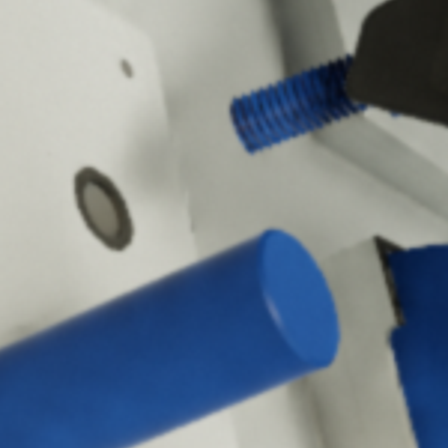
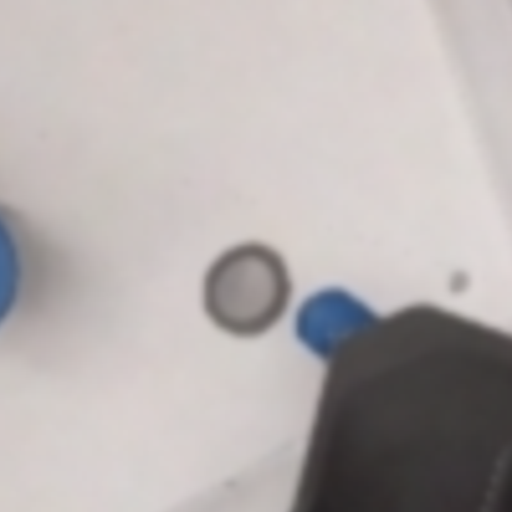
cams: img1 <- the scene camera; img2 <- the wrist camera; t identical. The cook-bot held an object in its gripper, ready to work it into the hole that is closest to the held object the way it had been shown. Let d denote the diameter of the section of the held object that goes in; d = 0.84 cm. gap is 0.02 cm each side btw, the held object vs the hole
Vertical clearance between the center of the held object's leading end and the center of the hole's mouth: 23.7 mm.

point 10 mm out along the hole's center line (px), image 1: (164, 181)
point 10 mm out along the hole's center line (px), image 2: (272, 306)
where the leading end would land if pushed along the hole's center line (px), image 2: (260, 276)
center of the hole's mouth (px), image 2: (247, 290)
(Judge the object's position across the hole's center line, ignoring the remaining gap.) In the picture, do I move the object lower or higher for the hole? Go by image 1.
Move it lower in the picture.
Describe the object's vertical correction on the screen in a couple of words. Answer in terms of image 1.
Move it down
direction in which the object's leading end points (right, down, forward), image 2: [-0.51, -0.42, 0.75]
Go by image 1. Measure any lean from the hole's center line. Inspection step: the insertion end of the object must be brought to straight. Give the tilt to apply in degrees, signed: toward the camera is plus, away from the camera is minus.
-8°
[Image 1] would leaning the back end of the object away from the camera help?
no
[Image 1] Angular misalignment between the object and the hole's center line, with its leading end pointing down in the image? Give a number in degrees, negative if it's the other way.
-3
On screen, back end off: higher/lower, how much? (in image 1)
Lower, 3°
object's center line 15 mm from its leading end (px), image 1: (342, 87)
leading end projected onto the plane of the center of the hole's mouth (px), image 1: (97, 192)
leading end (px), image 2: (325, 317)
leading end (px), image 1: (241, 126)
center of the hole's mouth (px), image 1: (104, 209)
